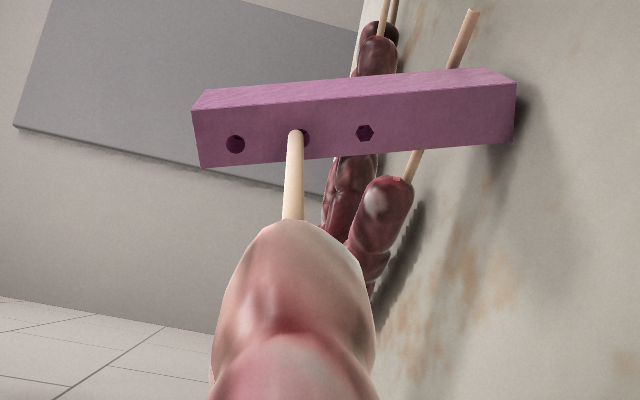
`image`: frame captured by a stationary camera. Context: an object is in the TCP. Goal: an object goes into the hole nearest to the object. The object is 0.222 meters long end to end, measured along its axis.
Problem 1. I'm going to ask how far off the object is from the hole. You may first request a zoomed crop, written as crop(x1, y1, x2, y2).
crop(240, 70, 340, 170)
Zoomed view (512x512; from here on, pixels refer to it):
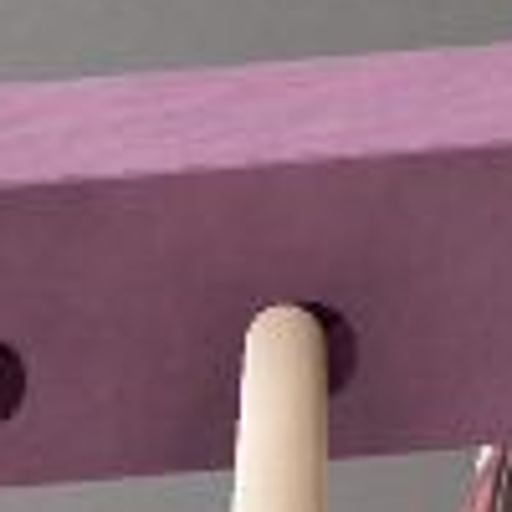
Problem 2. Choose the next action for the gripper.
Move the object 0.0012 m to the right and 0.0014 m away from the viewer. Then slide it straight in.
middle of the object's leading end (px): (285, 340)
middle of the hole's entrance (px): (307, 352)
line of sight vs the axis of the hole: 16°
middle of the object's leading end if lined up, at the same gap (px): (308, 365)
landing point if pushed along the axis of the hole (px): (285, 327)
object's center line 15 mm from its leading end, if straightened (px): (287, 428)
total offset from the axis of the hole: 0.0018 m
